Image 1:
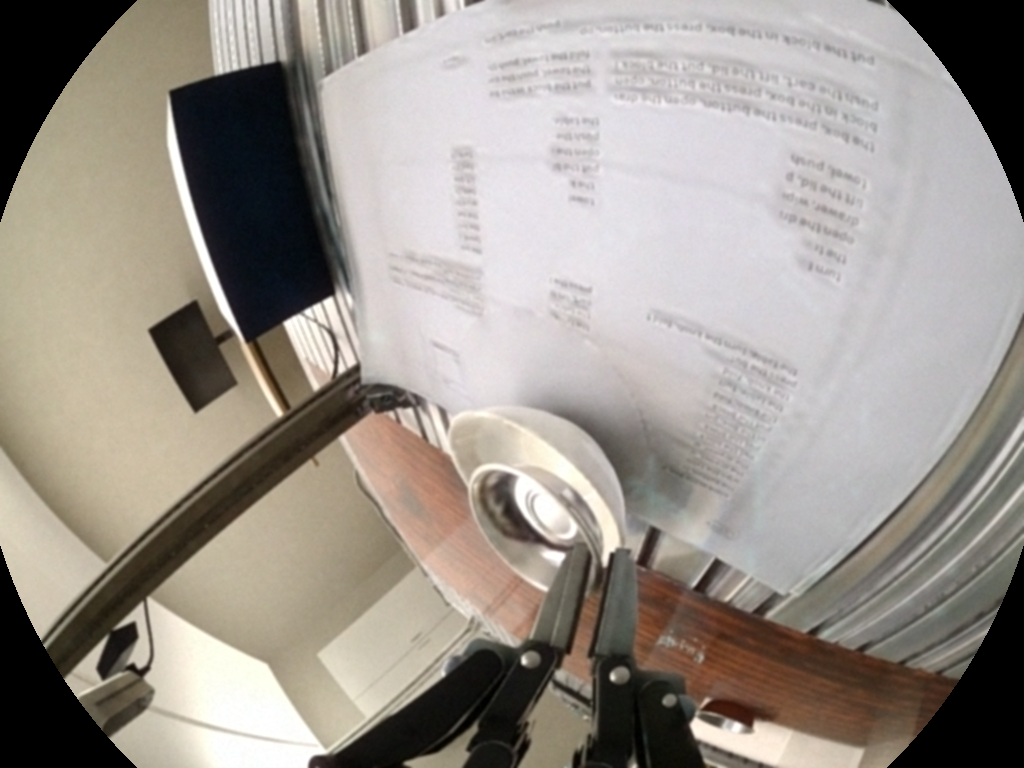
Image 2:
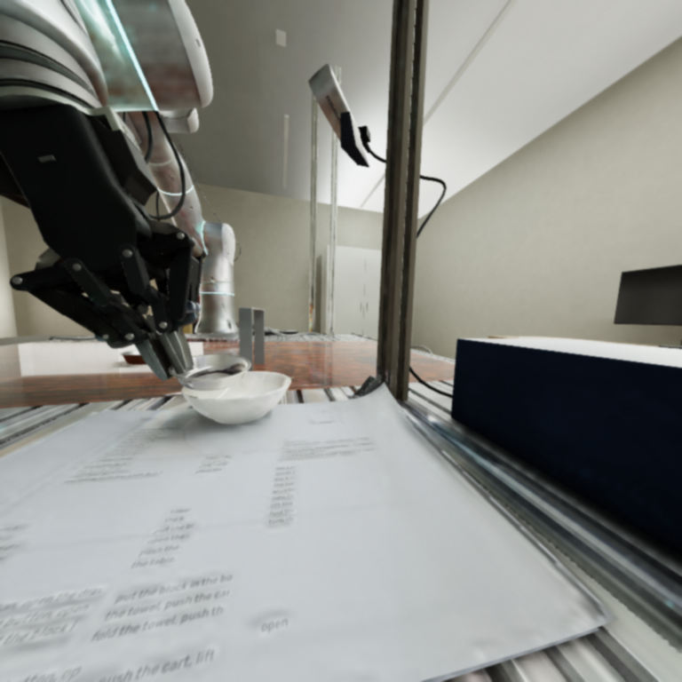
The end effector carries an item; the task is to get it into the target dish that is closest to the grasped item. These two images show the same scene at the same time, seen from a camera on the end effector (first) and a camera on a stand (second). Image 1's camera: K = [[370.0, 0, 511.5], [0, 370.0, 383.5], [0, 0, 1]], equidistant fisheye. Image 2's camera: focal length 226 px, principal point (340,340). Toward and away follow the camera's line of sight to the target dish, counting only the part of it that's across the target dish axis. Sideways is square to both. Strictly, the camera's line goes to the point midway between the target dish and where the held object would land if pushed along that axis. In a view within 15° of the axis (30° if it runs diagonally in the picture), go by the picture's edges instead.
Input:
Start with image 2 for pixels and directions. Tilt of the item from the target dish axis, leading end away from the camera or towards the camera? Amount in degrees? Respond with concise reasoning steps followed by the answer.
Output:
If it were straight, the item would be seen about 75° from end-on
It's seen about 66° from end-on
Its tail end leans 75 - 66 = 9° towards the camera, so its leading end points away from the camera
Answer: away, 9°

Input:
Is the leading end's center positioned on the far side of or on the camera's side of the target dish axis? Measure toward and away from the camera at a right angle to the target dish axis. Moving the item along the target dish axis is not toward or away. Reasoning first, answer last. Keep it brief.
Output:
Image 2: leading end at (213,380), target dish at (241,382)
Image 1: leading end at (553,514), target dish at (525,499)
Let g be the gap along the axis, d the offset away from image 2's camera, and s the offset to the right in image 2
s ≈ -24.2 mm
In image 2 it looks 4.2 mm out along the axis: 0.96 g + 0.27 d + 0.01 s = 4.2
In image 1 it looks 12.3 mm across the axis (right is positive): 0.62 d - 0.78 s = 12.3
Solving: g = 7.6 mm, d = -10.6 mm
Answer: camera's side
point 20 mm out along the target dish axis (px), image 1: (497,529)
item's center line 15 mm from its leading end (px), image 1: (528,537)
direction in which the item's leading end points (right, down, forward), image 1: [0.68, -0.37, 0.64]
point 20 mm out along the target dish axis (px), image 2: (240,363)
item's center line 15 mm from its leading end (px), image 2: (213,365)
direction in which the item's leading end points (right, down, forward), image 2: [-0.12, 0.96, 0.25]
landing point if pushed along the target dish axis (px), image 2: (213,388)
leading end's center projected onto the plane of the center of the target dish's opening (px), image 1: (564,501)

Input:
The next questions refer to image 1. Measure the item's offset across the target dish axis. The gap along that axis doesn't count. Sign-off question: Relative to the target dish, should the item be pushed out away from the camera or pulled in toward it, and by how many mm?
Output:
Out away from the camera, 22.9 mm

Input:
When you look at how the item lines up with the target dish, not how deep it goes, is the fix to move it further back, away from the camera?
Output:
Yes

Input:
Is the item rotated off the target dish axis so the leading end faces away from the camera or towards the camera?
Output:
away

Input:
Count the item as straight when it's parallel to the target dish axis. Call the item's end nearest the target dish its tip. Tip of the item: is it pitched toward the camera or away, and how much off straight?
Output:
Away, 7°
